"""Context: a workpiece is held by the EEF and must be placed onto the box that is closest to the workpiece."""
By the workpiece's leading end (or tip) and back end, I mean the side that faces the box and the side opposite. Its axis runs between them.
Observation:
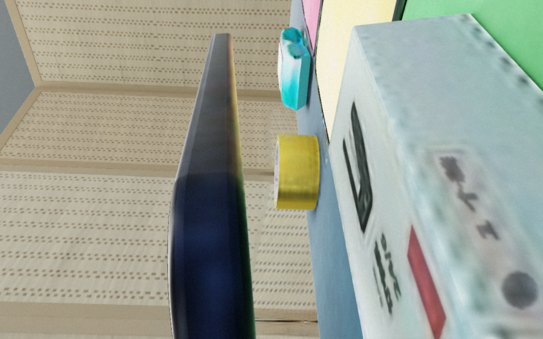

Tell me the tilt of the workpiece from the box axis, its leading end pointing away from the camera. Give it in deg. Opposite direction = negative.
1
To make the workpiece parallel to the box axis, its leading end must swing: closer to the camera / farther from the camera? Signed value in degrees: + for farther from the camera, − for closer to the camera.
-1
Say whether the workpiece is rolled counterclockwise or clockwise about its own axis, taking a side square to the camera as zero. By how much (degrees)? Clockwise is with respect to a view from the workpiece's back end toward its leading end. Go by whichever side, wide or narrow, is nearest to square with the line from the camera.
28° clockwise
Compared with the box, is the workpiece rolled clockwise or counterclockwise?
Counterclockwise
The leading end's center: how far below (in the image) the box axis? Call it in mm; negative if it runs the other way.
-0.3
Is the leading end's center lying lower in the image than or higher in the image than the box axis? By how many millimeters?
0.3 mm higher
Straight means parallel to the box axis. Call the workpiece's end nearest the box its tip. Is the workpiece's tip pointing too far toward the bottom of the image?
No
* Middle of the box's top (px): [365, 199]
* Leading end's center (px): [244, 194]
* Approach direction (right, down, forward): [1.00, 0.04, 0.02]
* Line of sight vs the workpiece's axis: 90°
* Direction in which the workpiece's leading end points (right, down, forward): [1.00, -0.08, 0.05]
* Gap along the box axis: 38.7 mm
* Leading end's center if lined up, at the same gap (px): [244, 195]
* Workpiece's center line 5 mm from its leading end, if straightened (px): [228, 193]
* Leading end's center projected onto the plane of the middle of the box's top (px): [364, 198]
